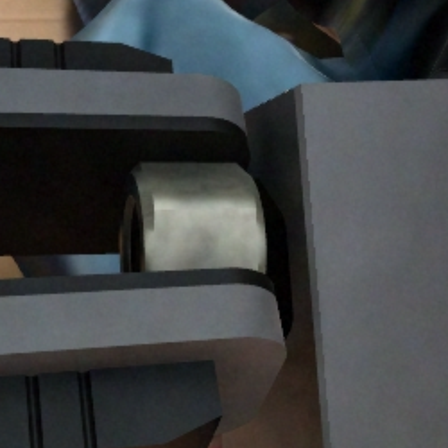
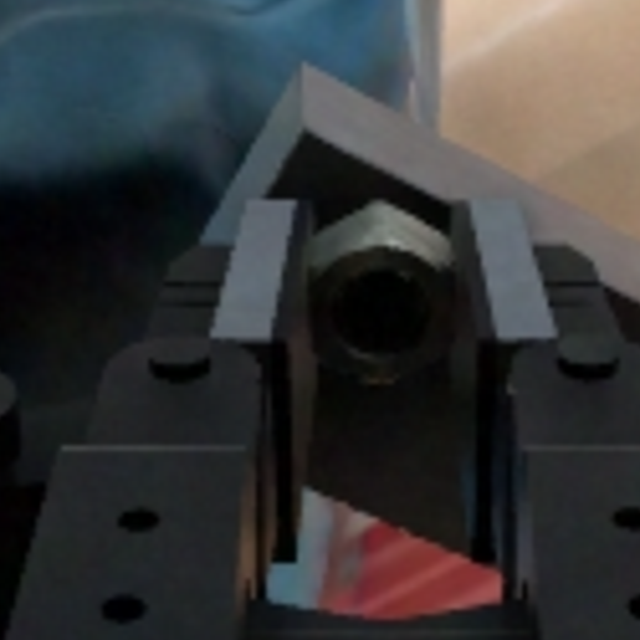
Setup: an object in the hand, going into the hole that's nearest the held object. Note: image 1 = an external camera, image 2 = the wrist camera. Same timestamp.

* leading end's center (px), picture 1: [245, 248]
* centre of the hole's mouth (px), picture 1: [263, 270]
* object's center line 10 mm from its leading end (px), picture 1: [141, 251]
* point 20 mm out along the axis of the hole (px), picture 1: [62, 289]
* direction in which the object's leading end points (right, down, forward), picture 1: [0.94, -0.02, 0.34]
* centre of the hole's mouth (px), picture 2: [374, 308]
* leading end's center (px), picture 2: [379, 272]
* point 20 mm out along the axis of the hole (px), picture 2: [386, 391]
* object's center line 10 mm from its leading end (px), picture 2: [380, 310]
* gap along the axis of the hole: 3.1 mm
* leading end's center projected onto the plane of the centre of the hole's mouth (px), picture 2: [377, 261]
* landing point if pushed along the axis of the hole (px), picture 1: [276, 245]

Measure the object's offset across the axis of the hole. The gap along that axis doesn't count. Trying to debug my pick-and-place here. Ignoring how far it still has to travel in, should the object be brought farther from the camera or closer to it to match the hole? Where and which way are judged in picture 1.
Farther

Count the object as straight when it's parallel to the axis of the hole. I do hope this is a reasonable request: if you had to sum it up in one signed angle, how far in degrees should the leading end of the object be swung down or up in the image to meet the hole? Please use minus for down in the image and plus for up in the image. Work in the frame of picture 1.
+3.1°

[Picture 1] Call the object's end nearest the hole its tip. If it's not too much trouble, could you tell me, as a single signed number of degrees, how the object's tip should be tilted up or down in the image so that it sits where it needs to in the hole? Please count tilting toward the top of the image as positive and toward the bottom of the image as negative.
+3.1°
